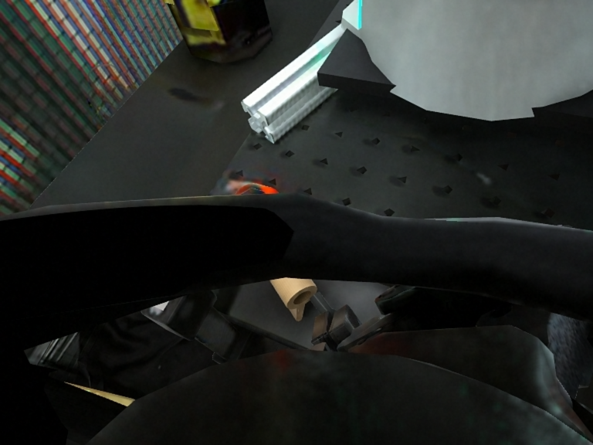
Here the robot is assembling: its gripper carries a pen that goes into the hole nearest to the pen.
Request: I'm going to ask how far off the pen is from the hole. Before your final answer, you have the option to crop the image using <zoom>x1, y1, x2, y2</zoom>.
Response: <zoom>260, 240, 360, 340</zoom>
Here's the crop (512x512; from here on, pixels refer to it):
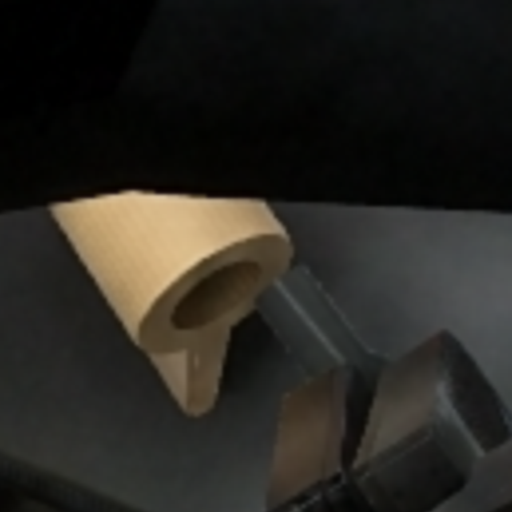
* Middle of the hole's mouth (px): (216, 295)
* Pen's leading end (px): (278, 283)
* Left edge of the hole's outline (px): (172, 326)
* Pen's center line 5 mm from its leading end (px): (310, 326)
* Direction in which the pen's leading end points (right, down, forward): [-0.59, -0.74, 0.33]
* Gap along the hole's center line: 3.1 mm
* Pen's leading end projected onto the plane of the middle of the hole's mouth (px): (260, 258)
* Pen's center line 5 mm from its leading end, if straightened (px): (307, 325)
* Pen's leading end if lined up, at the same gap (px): (233, 320)

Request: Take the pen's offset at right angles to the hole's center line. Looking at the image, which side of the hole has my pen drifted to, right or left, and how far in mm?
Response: Right, 5.5 mm

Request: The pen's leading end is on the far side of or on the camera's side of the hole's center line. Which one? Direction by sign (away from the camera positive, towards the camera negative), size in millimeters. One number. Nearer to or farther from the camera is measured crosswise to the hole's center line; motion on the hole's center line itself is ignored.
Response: -1.0

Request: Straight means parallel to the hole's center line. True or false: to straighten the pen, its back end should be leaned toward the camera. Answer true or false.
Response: true

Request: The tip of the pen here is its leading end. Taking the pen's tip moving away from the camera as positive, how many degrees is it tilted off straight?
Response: -13°
